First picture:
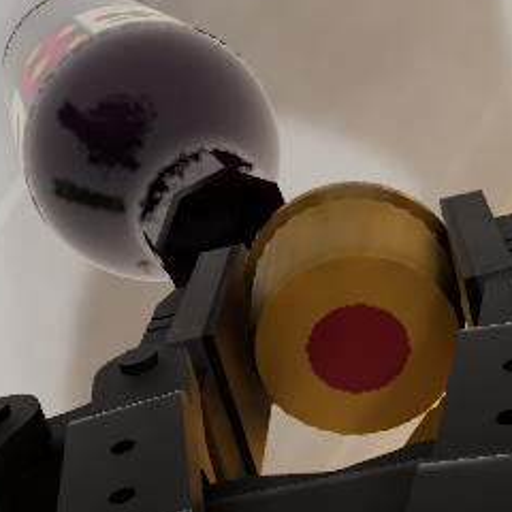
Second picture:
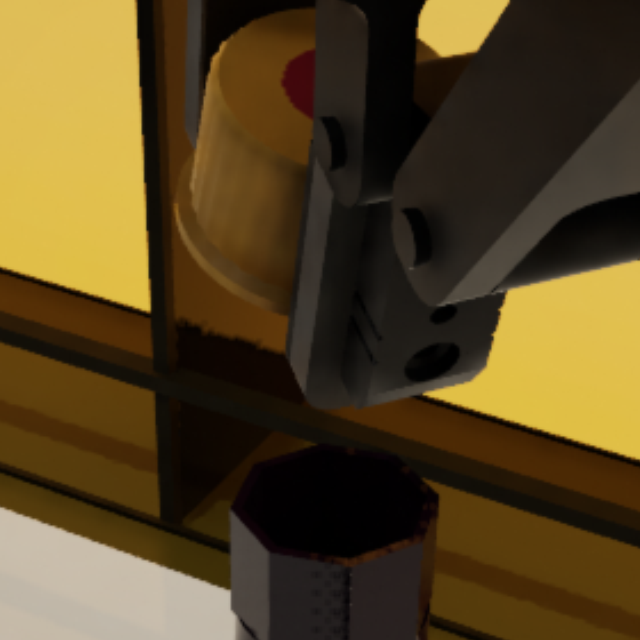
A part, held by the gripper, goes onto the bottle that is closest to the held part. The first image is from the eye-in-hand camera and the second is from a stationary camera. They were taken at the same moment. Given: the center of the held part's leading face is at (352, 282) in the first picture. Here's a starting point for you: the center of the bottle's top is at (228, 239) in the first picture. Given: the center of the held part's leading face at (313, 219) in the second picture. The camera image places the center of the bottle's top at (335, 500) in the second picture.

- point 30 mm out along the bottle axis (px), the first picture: (274, 295)
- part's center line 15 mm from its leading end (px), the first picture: (356, 331)
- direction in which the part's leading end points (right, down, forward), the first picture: [-0.03, -0.47, 0.88]
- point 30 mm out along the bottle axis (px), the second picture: (341, 290)
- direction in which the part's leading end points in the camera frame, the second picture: [-0.21, 0.62, 0.76]
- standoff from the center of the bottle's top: 33 mm
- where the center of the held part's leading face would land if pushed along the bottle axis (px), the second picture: (310, 449)
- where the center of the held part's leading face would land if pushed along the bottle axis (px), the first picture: (289, 223)

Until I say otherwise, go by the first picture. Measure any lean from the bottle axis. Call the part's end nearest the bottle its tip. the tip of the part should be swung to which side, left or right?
left

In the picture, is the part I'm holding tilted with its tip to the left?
No

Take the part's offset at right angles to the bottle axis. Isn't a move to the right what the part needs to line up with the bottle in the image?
No

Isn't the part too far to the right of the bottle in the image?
Yes

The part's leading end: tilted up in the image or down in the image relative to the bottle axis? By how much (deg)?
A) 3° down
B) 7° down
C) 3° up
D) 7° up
D

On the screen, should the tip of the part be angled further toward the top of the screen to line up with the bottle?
No

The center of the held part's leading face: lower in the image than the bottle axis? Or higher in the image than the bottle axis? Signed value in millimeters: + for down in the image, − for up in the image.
-2

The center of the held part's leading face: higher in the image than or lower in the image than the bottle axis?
higher
